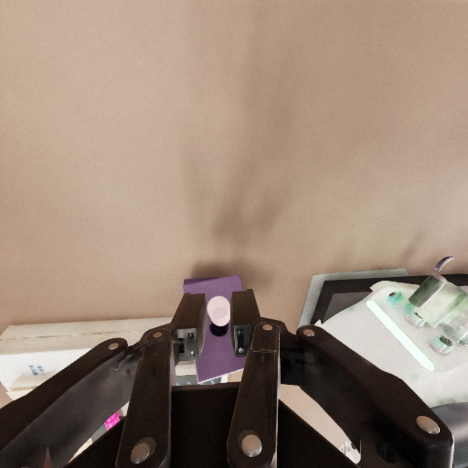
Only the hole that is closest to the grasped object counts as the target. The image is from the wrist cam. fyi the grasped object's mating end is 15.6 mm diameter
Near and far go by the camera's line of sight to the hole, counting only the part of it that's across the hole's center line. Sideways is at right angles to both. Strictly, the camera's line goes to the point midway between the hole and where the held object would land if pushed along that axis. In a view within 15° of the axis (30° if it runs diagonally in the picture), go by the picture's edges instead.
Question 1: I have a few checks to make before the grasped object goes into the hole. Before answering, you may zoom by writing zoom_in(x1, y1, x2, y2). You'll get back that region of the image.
zoom_in(160, 280, 260, 380)
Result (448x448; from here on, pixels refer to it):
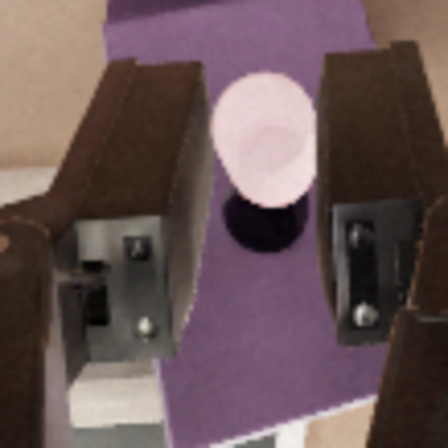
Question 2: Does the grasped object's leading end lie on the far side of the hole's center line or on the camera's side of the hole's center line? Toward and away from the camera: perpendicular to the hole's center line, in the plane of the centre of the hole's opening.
Far side
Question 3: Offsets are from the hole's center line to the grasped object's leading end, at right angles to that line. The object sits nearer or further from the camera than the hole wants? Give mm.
Further, 2.5 mm.
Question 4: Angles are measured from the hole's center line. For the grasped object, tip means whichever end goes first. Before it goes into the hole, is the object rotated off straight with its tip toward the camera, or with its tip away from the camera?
It's rotated with its tip away from the camera.
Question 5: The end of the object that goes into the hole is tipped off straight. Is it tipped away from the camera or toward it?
away
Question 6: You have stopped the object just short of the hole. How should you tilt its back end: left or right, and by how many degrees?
Right, 5.9°
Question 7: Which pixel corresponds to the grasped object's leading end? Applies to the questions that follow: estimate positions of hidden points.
(273, 160)
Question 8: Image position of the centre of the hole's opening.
(266, 207)
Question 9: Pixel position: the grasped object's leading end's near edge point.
(256, 203)
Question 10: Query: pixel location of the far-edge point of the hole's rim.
(283, 167)
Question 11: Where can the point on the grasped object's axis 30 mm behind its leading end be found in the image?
(264, 126)
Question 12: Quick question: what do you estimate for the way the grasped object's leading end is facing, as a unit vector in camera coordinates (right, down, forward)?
[0.00, 0.48, 0.88]
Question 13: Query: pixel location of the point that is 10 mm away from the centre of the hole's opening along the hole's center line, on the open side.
(272, 193)
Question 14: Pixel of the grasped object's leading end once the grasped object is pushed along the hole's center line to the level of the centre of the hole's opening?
(261, 190)
